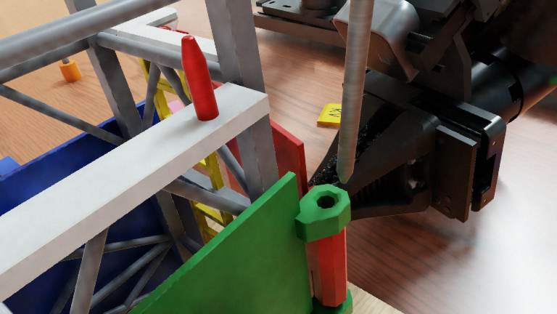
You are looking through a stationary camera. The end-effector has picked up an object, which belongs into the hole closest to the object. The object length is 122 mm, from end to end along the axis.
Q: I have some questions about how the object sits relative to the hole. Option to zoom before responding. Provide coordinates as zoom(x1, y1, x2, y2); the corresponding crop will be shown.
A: zoom(280, 90, 410, 220)
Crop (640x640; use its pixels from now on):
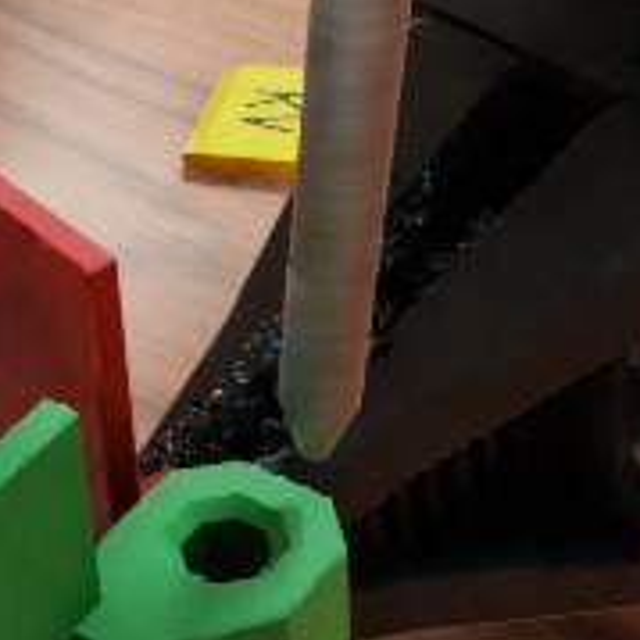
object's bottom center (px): x=313, y=451
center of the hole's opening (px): x=225, y=538
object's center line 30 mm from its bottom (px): x=346, y=134
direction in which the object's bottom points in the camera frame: [0.04, 0.72, 0.69]
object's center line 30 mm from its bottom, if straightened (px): x=302, y=105
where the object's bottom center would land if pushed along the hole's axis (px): x=314, y=492
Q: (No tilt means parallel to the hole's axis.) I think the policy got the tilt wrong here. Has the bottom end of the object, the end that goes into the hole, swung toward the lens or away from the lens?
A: away
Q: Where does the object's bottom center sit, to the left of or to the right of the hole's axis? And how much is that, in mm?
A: right, 7 mm
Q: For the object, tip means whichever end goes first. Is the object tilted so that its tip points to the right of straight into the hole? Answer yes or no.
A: no
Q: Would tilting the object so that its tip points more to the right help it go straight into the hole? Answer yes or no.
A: yes
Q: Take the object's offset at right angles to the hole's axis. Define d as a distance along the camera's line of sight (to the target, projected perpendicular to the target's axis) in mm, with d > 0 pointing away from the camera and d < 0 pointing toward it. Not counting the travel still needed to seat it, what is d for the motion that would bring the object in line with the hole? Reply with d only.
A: -5
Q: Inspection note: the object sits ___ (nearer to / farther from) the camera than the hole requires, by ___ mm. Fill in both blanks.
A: Farther from, 5 mm
